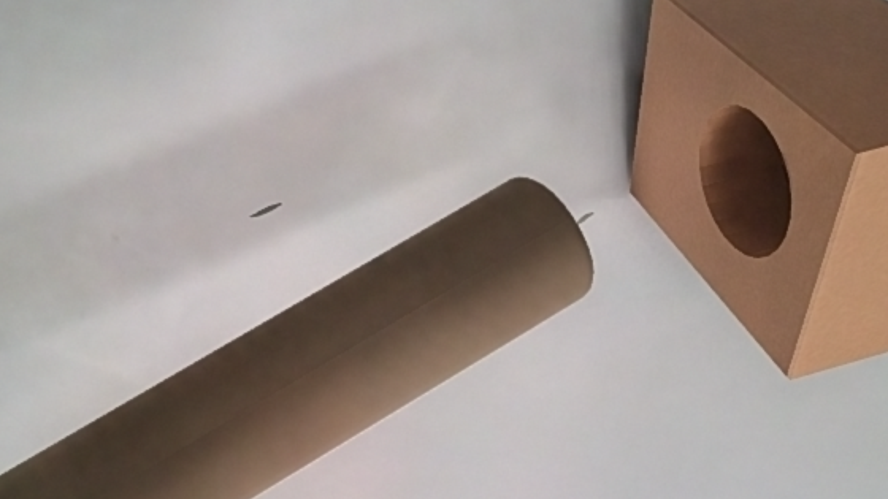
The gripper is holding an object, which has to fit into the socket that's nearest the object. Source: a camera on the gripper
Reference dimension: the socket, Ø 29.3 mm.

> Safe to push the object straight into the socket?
Not yet. Tilt the object's back end 15.3° toward the top of the picture and 2.4° away from the viewer, pivoting on its leading end. Shift the object 1.9 mm toward the viewer. Then push it straight in.
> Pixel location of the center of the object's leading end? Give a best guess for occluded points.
(556, 232)
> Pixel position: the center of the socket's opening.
(741, 182)
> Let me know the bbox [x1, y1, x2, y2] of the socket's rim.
[699, 104, 791, 258]
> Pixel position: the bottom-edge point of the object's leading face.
(589, 290)
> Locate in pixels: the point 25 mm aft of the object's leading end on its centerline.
(443, 299)
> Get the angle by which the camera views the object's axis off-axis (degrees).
68.6°
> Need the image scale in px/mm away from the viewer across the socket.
2.9
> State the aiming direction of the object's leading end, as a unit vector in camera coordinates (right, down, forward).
[0.86, -0.50, 0.14]
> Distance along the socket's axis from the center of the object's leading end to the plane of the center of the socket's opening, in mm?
36.6 mm
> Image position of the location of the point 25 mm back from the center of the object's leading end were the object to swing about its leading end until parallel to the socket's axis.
(428, 265)
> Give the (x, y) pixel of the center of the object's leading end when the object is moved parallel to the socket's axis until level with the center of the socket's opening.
(736, 184)
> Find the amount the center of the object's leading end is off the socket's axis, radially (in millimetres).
1.9 mm
